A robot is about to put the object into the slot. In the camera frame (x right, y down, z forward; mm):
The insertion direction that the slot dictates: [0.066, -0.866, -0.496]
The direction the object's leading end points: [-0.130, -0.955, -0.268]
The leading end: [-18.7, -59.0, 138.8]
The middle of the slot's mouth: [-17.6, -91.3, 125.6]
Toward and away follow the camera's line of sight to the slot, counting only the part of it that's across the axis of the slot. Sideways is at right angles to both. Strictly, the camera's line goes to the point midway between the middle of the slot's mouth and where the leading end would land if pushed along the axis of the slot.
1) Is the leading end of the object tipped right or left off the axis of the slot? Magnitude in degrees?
9° left
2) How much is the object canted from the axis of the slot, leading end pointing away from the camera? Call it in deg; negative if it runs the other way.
15
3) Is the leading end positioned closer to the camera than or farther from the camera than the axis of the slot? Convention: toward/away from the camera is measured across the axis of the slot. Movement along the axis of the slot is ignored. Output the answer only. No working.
closer
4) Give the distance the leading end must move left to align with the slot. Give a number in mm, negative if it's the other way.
0.6
